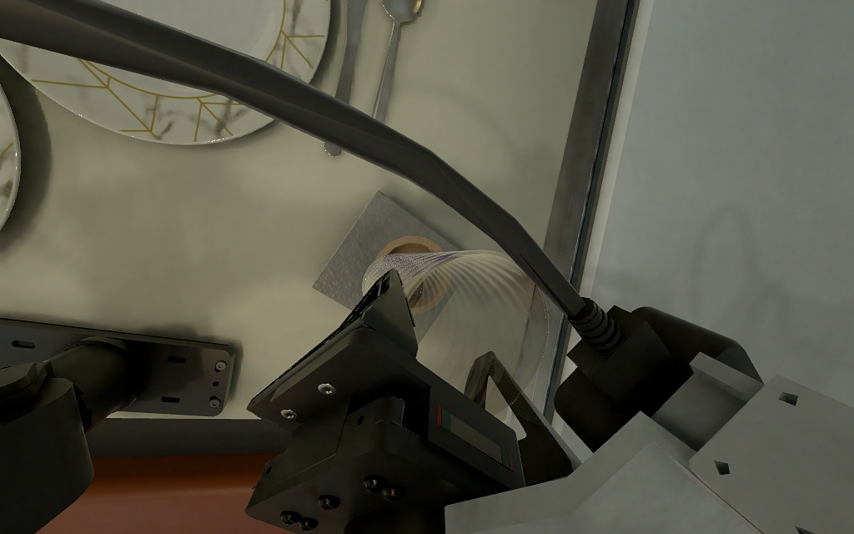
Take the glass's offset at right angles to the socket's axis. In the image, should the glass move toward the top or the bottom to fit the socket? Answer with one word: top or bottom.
top

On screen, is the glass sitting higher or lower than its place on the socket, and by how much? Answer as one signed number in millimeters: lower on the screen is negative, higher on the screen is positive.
-6.0 mm

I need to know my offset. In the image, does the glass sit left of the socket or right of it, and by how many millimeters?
Left of it, 18.8 mm

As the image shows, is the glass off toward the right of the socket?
No

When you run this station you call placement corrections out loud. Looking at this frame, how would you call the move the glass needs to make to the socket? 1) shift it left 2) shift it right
2

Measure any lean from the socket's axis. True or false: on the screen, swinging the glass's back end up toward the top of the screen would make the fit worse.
True

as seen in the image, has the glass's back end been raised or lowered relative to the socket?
it's been raised.

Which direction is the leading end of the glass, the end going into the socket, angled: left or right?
left

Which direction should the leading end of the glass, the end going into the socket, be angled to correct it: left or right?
right

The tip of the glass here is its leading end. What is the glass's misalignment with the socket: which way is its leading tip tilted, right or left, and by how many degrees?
Left, 8 degrees
